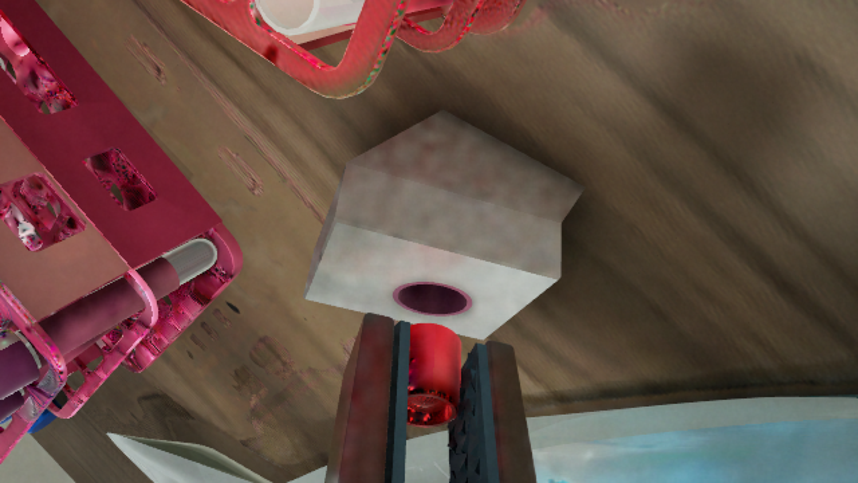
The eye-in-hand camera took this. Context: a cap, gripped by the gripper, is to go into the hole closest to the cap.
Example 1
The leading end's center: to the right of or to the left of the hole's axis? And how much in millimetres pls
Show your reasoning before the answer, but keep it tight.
Leading end at (427, 342), hole at (432, 299)
Gap along the axis ≈ 13.4 mm
Pushed straight in, it lands at (434, 286)
Its miss has a component of 0.3 px right
Scale that way ≈ 4.35 px/mm
Offset = 0.3 / 4.35 = 0.1 mm
Answer: 0.1 mm right
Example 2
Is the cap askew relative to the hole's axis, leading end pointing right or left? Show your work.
Leading end at (427, 342)
10 mm back along its center line: (425, 383)
If it were straight, that would be at (422, 388)
The difference has a component of 2.2 px right
At about 4.89 px/mm, that's 2.2 / 4.89 = 0.4 mm
Its back end leans asin(0.4 / 10) = 2° that way, so its leading end points left
Answer: Left
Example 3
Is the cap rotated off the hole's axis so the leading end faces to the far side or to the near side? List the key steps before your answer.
If it were straight, the cap would be seen about 69° from end-on
It's seen about 55° from end-on
Its back end leans 69 - 55 = 14° to the near side, so its leading end points to the far side
Answer: Far side
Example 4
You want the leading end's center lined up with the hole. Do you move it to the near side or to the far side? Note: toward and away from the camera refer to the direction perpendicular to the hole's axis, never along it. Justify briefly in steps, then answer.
Leading end at (427, 342), hole at (432, 299)
Gap along the axis ≈ 13.4 mm
Pushed straight in, it lands at (434, 286)
Its miss has a component of 13.6 px to the near side
Scale that way ≈ 1.85 px/mm
Offset = 13.6 / 1.85 = 7.4 mm
Answer: Far side
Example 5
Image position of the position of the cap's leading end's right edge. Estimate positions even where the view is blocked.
(461, 345)
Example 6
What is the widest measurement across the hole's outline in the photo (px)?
70
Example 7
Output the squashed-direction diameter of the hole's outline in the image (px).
29
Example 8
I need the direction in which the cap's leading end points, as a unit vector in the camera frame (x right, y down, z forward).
[0.05, -0.71, 0.70]
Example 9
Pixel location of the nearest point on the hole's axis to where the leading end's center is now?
(426, 354)
